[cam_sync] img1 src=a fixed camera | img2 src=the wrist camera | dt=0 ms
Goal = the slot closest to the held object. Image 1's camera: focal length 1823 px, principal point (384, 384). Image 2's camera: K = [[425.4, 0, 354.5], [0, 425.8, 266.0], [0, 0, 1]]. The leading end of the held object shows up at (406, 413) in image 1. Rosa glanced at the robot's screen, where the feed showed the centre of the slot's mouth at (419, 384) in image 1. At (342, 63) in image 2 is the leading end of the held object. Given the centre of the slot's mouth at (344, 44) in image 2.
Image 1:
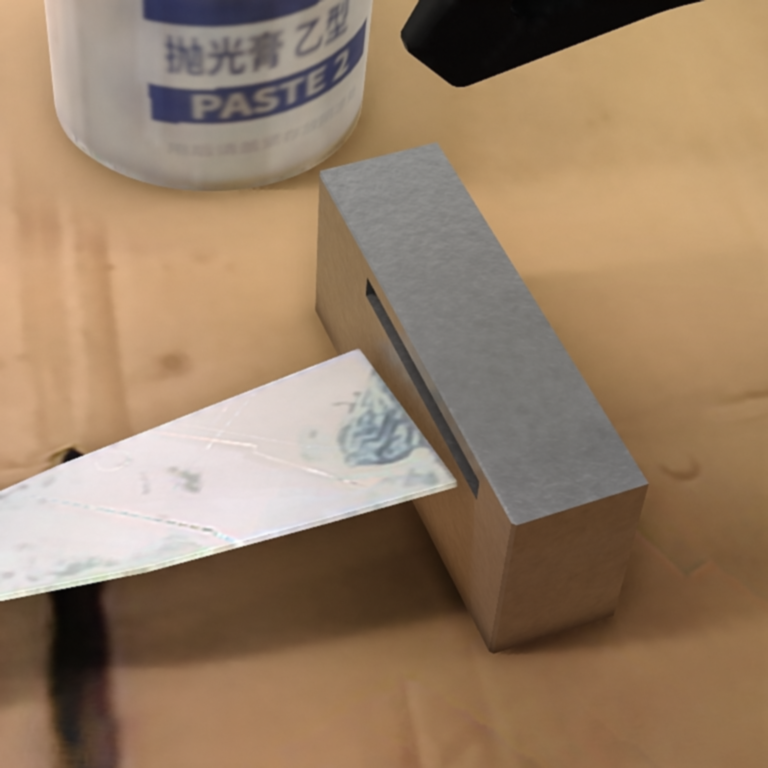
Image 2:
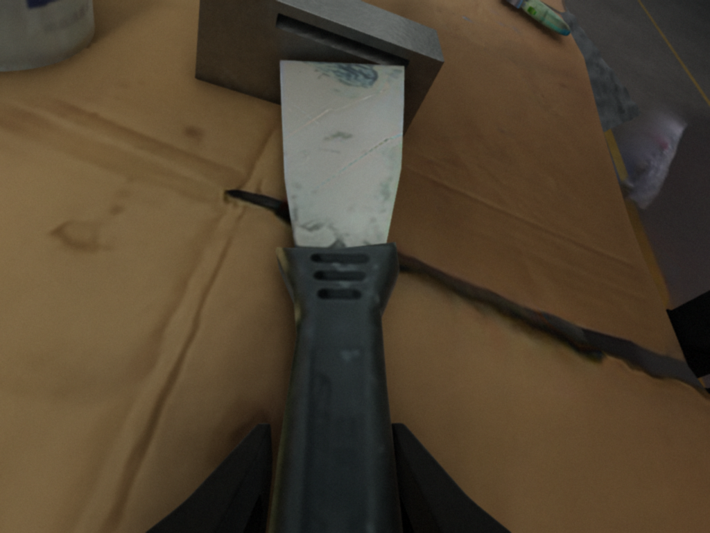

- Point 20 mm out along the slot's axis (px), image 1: (323, 411)
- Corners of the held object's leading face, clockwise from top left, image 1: (359, 347), (458, 480), (459, 486), (359, 352)
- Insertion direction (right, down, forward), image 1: [0.92, -0.26, 0.28]
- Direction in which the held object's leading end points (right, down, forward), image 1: [0.92, -0.30, 0.25]
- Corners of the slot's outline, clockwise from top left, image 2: (278, 12), (410, 60), (404, 72), (275, 27)
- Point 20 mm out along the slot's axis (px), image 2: (345, 71)
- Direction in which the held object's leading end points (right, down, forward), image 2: [-0.01, -0.84, 0.55]
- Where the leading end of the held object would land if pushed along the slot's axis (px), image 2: (342, 60)
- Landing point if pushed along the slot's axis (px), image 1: (419, 409)

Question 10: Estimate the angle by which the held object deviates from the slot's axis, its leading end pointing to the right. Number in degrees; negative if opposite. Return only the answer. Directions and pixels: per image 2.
0

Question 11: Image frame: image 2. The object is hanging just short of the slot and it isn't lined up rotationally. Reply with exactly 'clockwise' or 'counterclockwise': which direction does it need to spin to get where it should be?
clockwise

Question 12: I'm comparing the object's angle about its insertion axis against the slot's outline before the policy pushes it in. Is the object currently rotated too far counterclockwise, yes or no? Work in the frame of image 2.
Yes.

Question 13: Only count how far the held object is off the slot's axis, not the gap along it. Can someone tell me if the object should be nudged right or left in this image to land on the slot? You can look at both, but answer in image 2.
It should be nudged right.

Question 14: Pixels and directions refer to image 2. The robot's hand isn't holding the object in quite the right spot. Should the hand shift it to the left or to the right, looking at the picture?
It should shift it to the right.

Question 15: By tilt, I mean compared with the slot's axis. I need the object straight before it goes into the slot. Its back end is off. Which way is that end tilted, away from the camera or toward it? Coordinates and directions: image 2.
Away from the camera.

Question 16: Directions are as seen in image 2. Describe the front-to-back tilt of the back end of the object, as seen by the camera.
Leaning away from the camera

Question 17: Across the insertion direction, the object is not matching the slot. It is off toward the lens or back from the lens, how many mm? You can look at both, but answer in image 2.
Back from the lens, 6 mm.

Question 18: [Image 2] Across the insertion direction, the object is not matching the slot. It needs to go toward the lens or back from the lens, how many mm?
Toward the lens, 6 mm.
